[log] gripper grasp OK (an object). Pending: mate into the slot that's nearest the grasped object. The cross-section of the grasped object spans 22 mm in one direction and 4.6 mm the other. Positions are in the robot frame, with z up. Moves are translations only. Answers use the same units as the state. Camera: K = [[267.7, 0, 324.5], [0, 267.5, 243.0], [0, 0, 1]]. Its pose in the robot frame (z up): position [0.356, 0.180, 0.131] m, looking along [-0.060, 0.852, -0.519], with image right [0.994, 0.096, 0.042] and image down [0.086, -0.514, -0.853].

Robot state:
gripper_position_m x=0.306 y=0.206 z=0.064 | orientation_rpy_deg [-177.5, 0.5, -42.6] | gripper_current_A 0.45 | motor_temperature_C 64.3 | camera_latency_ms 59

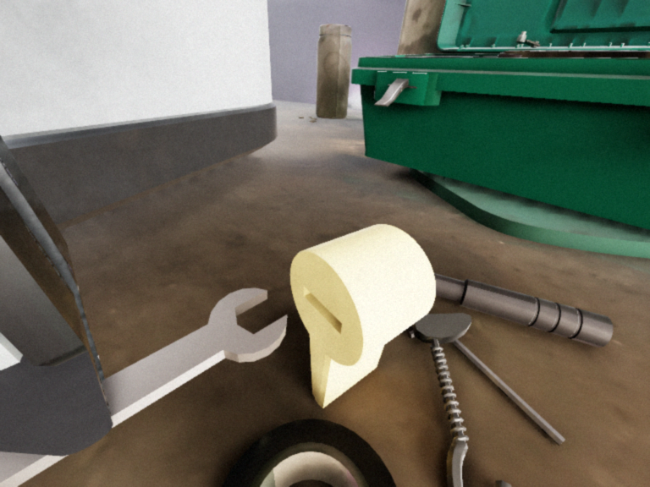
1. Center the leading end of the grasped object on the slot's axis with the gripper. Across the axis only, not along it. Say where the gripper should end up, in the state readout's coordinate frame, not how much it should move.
x=0.307 y=0.204 z=0.056
